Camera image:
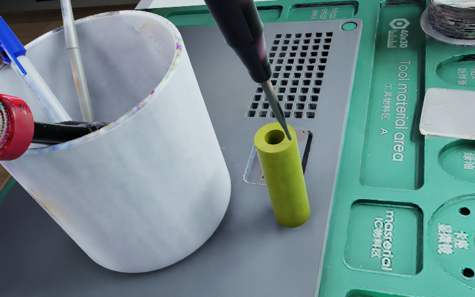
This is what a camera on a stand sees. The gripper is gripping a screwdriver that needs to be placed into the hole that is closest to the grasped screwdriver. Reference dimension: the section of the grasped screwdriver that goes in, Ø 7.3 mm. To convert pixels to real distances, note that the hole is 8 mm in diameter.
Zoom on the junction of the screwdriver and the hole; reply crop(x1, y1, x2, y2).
crop(240, 70, 340, 170)
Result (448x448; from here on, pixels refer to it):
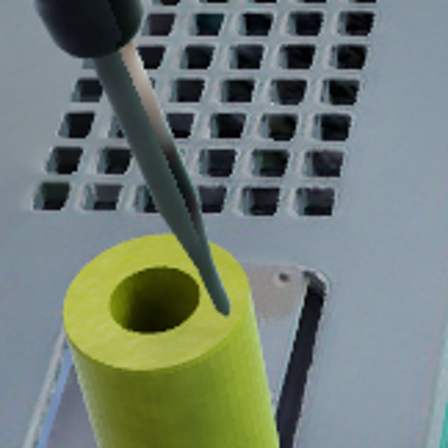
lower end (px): (226, 315)
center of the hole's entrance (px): (154, 299)
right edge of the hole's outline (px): (200, 289)
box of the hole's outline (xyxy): [109, 266, 200, 333]
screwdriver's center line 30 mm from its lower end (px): (119, 69)
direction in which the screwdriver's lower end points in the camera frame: [0.35, 0.59, 0.73]
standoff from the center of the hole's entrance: 1 mm
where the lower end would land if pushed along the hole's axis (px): (228, 322)
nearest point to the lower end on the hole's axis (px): (152, 292)
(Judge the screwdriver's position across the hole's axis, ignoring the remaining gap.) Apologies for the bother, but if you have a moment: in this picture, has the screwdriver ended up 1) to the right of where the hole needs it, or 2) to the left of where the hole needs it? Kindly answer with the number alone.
1
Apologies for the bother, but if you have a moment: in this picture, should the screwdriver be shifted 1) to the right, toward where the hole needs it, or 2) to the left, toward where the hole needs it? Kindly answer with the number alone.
2
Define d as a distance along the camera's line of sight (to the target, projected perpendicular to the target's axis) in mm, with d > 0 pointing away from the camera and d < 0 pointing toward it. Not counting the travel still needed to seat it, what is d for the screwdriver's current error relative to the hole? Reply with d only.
-4
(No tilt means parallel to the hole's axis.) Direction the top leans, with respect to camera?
Toward the camera.
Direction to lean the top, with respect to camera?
Away from the camera.
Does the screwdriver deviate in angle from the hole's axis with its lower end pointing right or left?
right
